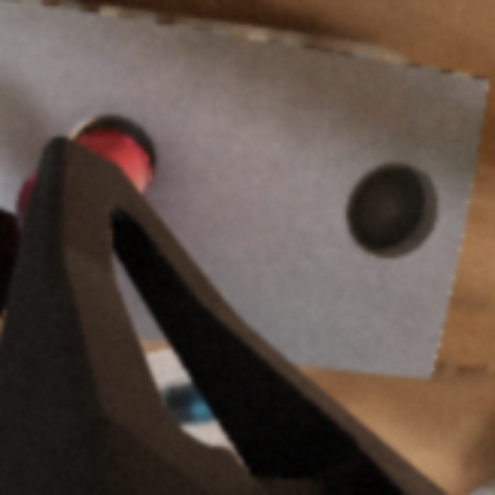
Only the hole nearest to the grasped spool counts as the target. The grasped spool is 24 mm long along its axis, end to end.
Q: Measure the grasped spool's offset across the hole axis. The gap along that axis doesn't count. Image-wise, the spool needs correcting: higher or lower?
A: Higher
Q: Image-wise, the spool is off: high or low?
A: Low
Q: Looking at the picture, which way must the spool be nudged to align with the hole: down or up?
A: Up
